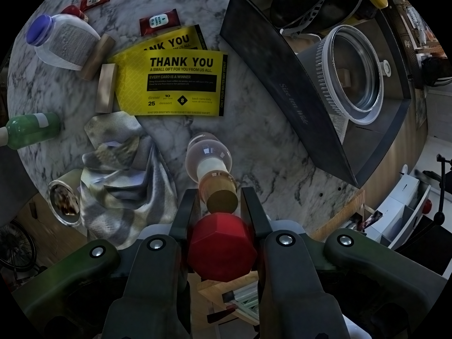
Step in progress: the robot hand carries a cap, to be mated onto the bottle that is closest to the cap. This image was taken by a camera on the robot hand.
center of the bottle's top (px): (222, 204)
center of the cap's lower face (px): (221, 237)
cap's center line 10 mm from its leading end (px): (221, 252)
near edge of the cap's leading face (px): (213, 212)
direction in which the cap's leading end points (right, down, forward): [-0.03, -0.19, 0.98]
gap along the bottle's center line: 30 mm
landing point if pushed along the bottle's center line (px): (212, 203)
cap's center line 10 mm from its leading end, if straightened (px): (225, 254)
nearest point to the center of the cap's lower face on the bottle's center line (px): (234, 238)

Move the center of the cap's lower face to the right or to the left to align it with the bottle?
right

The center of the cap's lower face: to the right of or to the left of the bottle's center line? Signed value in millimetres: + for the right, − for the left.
-5

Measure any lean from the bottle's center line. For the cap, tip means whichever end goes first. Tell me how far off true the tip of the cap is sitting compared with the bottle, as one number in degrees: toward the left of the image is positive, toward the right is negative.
-7°

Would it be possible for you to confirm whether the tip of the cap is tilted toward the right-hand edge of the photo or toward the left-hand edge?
It is tilted toward the right-hand edge.

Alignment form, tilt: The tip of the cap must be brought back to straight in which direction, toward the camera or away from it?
The tip must be brought back 9° toward the camera.

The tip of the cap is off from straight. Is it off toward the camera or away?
away

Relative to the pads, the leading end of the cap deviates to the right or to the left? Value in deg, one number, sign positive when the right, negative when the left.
0

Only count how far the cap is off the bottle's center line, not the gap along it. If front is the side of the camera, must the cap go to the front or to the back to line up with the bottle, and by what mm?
To the back, 3 mm.
